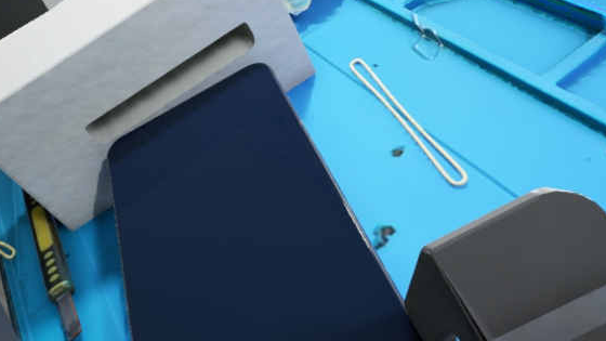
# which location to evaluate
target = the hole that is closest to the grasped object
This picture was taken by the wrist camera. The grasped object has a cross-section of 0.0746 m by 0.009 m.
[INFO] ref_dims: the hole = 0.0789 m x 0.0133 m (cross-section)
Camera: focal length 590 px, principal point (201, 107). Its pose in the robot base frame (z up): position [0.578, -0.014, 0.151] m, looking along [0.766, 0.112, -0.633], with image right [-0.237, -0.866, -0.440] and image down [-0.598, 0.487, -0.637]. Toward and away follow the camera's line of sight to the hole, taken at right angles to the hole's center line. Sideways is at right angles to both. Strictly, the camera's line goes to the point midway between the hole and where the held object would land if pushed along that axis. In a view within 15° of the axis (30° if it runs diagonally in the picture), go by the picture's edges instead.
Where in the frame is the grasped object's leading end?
(187, 107)
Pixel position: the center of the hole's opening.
(171, 85)
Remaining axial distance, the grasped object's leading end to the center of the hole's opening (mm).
10.1 mm
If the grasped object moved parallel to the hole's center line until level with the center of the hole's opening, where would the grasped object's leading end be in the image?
(179, 94)
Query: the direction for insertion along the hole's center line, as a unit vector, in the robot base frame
[0.99, 0.11, 0.00]
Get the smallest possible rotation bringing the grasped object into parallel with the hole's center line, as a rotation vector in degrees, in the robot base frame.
[0, -2, 7]
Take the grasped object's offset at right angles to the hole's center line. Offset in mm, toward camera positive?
-6.0 mm
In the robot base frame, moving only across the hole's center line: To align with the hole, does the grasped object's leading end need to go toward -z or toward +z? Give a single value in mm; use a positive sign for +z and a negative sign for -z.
6.0
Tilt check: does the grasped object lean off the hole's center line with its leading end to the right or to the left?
Right
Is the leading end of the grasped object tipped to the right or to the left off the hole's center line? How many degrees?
Right, 7 deg
